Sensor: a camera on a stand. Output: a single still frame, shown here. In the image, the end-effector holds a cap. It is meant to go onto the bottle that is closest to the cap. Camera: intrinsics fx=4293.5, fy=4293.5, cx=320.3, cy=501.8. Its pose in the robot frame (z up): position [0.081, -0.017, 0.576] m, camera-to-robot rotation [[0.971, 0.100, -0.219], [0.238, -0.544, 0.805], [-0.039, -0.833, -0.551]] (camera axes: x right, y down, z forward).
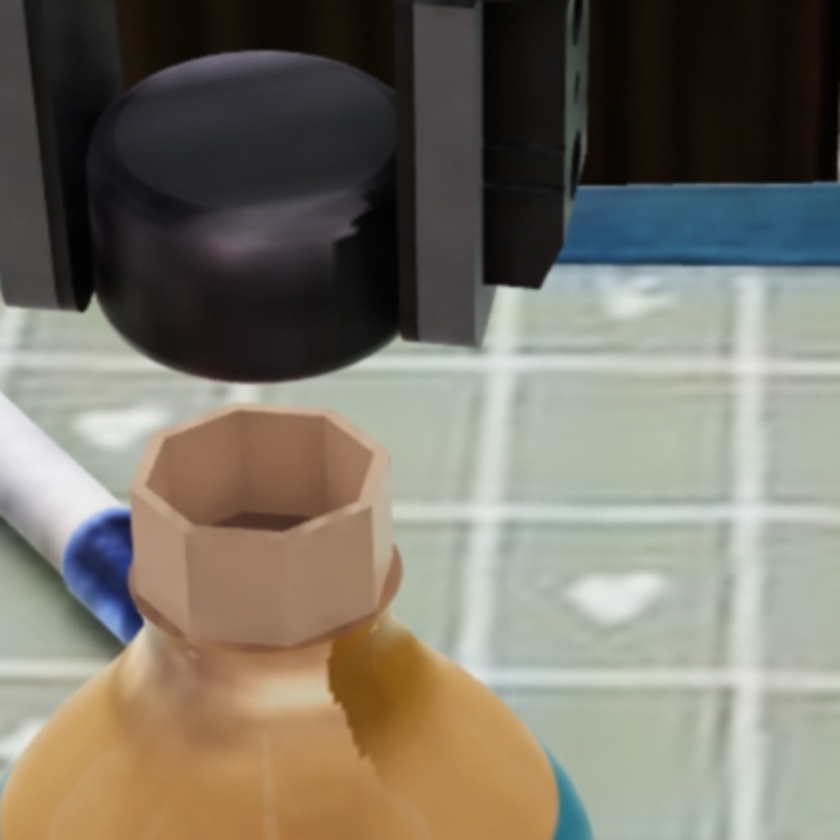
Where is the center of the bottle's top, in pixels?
(258, 468)
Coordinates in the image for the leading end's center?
(261, 297)
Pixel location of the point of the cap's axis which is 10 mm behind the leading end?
(258, 203)
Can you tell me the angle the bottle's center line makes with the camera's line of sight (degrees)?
57
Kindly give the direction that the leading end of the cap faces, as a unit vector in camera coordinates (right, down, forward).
[0.02, 0.80, 0.60]
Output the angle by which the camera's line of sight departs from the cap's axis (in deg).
56
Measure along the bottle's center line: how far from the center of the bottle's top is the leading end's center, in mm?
21.2 mm
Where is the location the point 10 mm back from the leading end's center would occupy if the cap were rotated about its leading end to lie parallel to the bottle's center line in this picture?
(256, 200)
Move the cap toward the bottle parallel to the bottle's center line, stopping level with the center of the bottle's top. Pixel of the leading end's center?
(272, 495)
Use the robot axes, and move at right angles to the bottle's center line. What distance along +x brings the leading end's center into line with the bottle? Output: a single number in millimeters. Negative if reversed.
-2.4
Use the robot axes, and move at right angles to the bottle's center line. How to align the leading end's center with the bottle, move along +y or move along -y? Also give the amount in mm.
4.1 mm +y
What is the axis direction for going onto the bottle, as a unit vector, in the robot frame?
[0.00, 0.00, -1.00]
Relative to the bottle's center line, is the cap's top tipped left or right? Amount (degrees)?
1 deg right
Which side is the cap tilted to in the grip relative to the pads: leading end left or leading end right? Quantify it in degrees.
1 deg left
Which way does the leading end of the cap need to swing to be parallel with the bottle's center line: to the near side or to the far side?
near side
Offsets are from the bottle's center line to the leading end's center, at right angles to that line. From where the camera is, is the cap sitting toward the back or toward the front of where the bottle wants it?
front
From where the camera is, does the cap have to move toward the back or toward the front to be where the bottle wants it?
back
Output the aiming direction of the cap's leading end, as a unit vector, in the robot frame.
[-0.04, 0.06, -1.00]
